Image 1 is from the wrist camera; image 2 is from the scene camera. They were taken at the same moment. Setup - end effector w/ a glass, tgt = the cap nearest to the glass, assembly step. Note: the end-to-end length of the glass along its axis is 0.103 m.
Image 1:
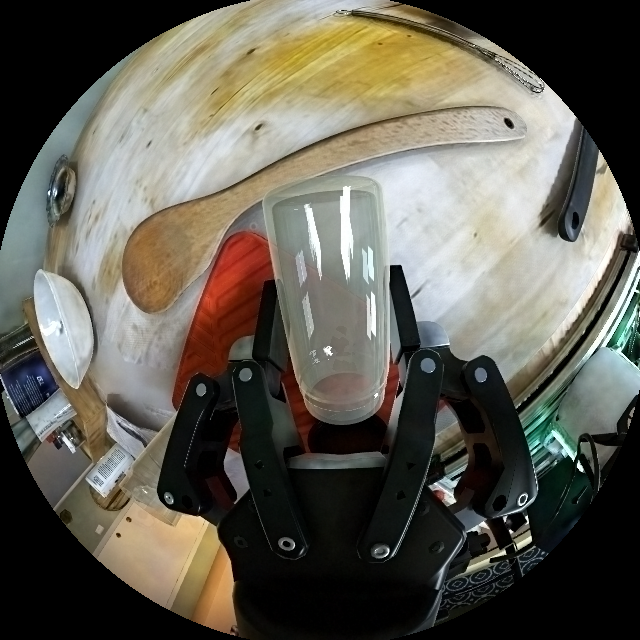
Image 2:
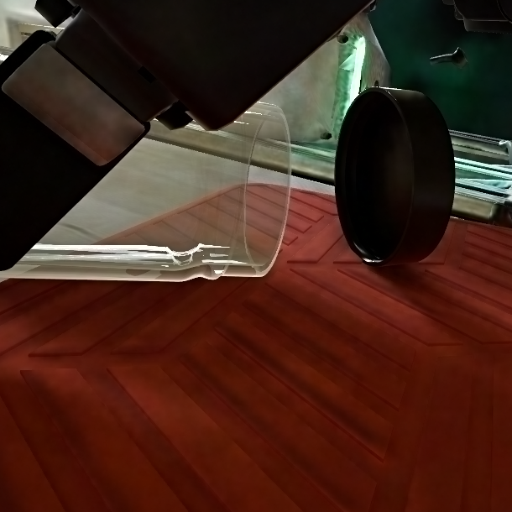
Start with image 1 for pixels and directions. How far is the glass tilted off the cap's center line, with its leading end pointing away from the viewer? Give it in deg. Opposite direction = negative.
7
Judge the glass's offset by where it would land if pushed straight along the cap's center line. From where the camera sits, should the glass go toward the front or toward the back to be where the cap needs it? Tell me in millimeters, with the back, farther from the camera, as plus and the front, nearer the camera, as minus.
-3.4 mm
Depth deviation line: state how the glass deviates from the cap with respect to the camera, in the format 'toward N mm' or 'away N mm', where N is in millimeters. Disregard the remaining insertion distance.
away 3.4 mm
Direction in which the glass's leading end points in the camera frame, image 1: [0.12, 0.90, 0.41]
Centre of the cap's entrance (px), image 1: (347,434)
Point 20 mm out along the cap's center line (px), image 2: (301,178)
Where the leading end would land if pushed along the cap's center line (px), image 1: (348,430)
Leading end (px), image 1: (344,394)
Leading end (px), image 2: (264,191)
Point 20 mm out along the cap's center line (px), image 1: (345,411)
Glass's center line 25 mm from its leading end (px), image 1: (340,357)
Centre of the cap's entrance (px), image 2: (368,178)
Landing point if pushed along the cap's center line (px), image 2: (366,189)
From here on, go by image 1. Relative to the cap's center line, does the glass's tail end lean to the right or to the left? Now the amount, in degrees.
1 degree right
